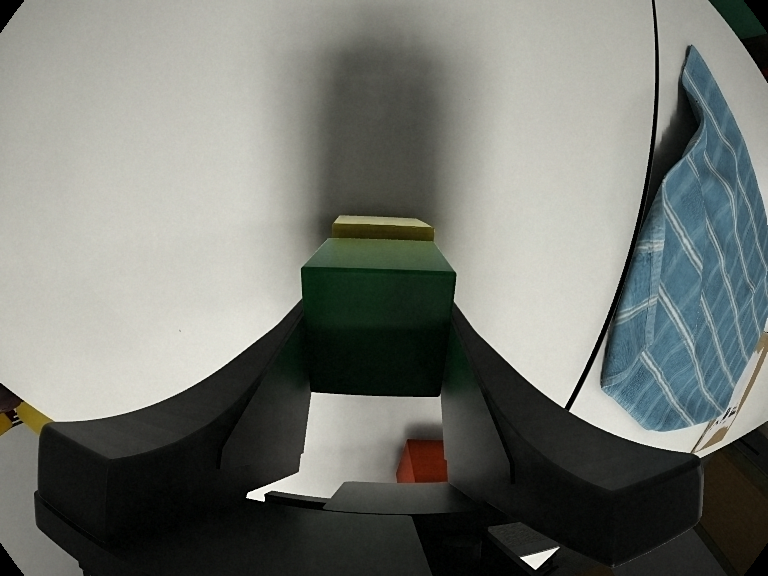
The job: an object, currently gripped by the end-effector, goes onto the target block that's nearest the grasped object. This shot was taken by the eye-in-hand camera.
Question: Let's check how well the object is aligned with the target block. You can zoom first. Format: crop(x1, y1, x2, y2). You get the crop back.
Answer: crop(250, 200, 470, 420)
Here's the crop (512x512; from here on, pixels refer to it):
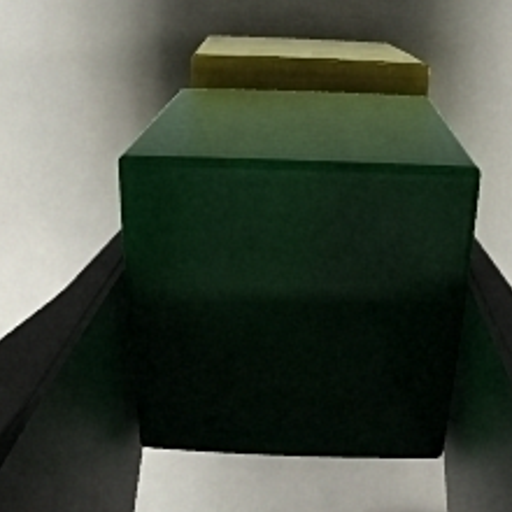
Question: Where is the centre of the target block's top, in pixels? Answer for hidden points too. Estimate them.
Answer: x=306, y=175
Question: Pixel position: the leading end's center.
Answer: x=301, y=208
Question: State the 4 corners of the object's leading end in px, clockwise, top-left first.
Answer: x=180, y=87, x=430, y=95, x=410, y=317, x=186, y=309
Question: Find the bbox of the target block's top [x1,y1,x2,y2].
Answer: [188, 53, 432, 285]
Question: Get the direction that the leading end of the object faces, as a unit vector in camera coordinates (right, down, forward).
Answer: [0.01, -0.34, 0.94]
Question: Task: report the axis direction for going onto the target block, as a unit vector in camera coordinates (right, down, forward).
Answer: [-0.07, -0.30, 0.95]
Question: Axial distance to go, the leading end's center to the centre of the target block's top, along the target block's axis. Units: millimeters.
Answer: 5.2 mm
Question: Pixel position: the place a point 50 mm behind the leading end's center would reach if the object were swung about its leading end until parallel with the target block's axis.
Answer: x=321, y=314
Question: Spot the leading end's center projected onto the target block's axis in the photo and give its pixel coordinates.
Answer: x=308, y=182
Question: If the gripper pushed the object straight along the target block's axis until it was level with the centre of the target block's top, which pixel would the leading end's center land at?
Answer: x=299, y=201
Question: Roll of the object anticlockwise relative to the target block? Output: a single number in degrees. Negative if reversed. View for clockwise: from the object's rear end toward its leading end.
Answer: 1
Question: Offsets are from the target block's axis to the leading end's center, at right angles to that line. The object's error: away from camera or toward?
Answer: Away from the camera.
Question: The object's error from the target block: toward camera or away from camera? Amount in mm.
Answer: Away from camera, 5.4 mm.
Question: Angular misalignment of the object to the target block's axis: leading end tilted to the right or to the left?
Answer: right
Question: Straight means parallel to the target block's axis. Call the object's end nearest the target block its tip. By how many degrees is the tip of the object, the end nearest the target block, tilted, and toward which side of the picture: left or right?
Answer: 5° to the right
